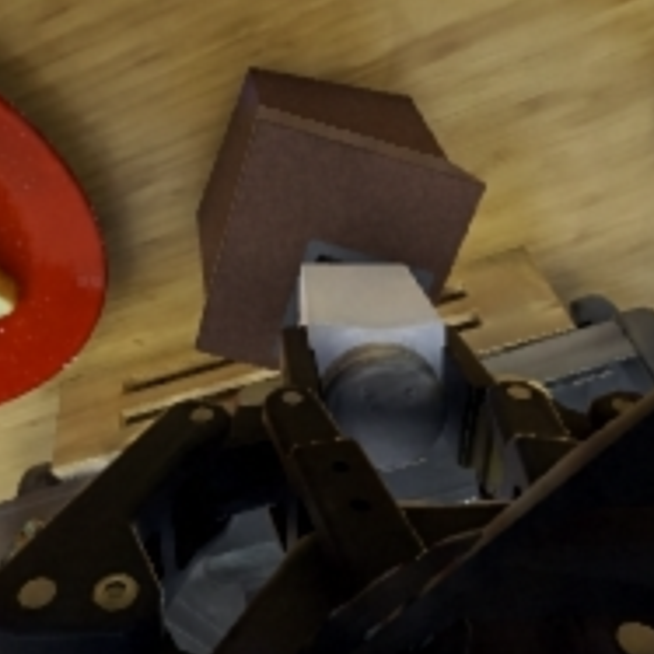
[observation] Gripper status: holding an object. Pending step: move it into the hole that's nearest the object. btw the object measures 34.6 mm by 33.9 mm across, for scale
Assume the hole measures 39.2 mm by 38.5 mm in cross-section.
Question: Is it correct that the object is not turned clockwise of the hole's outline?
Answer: Yes
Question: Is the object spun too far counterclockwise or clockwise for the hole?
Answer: Counterclockwise
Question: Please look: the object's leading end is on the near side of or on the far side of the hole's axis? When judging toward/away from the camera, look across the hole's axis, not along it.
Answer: Near side
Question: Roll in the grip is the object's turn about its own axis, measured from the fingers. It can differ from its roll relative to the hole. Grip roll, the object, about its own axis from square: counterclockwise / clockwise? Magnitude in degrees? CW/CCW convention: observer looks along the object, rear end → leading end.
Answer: 0 deg
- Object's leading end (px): (350, 313)
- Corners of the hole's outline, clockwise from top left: (317, 253), (420, 281), (382, 374), (285, 349)
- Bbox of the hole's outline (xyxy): [285, 253, 420, 374]
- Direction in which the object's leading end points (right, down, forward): [0.02, -0.34, 0.94]
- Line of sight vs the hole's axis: 24 deg
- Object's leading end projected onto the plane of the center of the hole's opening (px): (343, 291)
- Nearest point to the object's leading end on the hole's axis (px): (358, 339)
